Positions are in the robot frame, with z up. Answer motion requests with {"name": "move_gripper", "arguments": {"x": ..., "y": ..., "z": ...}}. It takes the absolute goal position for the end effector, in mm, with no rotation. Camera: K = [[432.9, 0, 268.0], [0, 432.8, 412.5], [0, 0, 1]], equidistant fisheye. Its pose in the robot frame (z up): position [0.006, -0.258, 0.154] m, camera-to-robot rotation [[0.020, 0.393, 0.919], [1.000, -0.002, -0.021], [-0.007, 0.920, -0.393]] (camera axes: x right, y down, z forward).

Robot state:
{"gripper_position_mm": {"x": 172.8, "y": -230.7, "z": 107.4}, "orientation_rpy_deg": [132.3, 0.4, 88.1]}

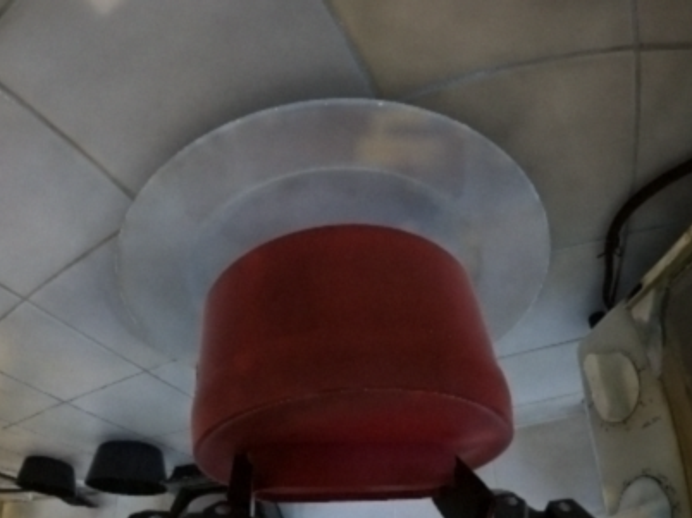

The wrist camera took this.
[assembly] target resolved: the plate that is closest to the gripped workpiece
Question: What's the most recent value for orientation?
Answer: [132.3, 0.4, 88.1]
